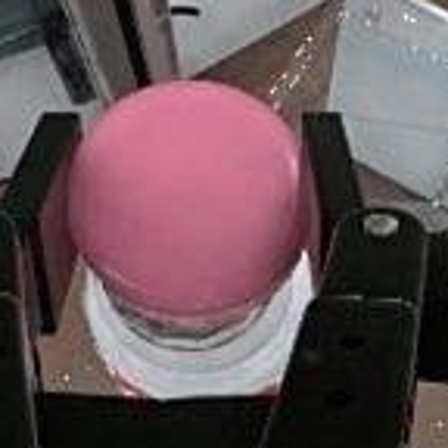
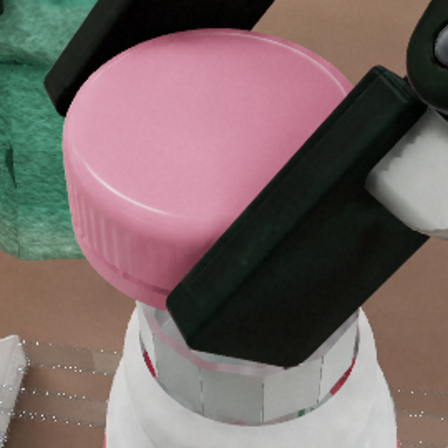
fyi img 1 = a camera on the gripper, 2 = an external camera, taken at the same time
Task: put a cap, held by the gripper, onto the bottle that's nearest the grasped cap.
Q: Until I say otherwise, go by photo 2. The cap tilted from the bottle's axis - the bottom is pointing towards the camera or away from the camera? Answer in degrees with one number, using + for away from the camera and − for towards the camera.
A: -1.5
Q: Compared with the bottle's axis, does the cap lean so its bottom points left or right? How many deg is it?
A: 2.0 degrees left
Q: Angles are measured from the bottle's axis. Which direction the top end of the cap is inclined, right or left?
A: It is inclined to the right.
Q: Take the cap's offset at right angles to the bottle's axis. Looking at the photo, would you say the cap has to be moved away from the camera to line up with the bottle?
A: No
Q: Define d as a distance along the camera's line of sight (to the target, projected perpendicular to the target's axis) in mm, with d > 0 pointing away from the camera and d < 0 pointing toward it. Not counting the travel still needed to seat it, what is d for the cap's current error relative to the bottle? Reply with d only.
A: 1.0
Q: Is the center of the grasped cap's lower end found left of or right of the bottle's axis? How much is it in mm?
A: 4.6 mm left
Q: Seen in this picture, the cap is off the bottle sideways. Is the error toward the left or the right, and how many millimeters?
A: Toward the left, 4.6 mm
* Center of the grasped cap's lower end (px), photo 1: (193, 213)
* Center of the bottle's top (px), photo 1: (184, 253)
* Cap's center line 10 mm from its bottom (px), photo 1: (189, 200)
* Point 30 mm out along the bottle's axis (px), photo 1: (169, 215)
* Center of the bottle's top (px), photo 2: (246, 278)
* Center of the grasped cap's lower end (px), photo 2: (213, 201)
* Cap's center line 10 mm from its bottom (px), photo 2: (213, 150)
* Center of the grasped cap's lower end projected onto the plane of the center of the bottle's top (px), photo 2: (216, 273)
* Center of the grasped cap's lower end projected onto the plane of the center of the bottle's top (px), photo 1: (199, 235)
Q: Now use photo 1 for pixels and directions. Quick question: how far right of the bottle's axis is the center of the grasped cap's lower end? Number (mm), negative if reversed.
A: 2.8
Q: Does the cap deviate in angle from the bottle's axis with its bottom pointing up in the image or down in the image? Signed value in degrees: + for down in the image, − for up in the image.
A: -2.4
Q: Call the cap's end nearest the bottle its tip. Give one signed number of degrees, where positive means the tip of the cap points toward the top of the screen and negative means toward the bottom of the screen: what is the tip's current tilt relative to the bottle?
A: 2.4
